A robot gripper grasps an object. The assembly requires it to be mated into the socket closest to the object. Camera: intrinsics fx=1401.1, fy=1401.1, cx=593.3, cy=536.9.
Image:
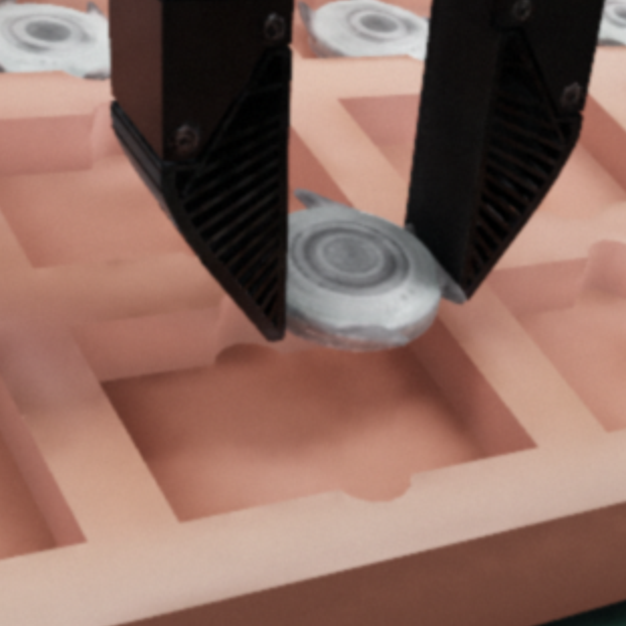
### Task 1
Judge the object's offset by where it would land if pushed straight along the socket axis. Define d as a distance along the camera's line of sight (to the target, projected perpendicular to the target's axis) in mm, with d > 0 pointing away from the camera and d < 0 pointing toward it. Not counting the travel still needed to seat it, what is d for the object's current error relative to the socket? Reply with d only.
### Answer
24.0
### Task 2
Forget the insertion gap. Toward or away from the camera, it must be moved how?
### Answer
Toward the camera
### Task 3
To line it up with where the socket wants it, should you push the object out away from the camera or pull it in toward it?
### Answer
Pull in
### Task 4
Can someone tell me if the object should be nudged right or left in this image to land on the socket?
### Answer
It should be nudged left.
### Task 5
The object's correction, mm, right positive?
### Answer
-4.7 mm
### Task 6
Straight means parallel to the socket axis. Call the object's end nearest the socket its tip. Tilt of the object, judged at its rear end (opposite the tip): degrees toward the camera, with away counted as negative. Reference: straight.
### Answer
4°
